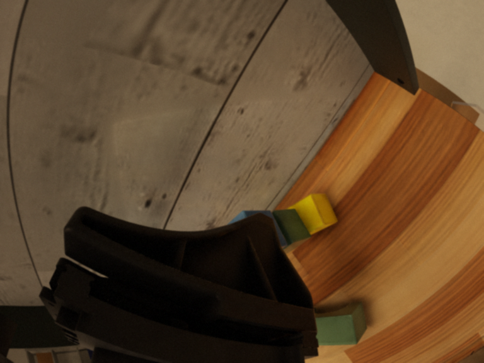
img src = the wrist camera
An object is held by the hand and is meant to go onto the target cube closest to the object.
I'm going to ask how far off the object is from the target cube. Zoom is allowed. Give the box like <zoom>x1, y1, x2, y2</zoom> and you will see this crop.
<zoom>220, 190, 320, 290</zoom>
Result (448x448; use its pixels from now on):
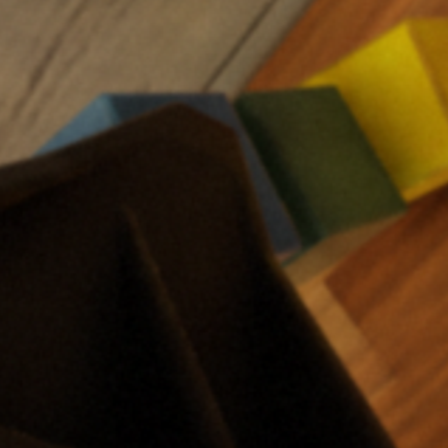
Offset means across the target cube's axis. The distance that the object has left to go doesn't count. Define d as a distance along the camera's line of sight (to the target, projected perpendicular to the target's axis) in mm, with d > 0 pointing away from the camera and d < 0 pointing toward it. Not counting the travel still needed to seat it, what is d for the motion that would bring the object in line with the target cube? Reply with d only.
2
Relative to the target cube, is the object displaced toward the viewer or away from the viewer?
Toward the viewer
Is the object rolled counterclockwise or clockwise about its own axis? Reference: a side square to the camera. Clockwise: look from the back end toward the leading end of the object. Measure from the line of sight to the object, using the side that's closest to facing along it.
counterclockwise
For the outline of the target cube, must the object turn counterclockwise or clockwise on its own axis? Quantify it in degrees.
2° counterclockwise
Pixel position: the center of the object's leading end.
(207,209)
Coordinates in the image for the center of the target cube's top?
(228,205)
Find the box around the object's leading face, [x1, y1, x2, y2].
[120, 88, 307, 323]
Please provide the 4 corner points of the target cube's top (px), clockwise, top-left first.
(142,177), (243,87), (327,236), (212,316)
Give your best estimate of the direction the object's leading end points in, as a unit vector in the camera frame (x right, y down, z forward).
[0.71, 0.09, 0.70]
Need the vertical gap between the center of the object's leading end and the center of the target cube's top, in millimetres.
8
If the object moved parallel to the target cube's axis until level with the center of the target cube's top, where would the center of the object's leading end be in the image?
(235,203)
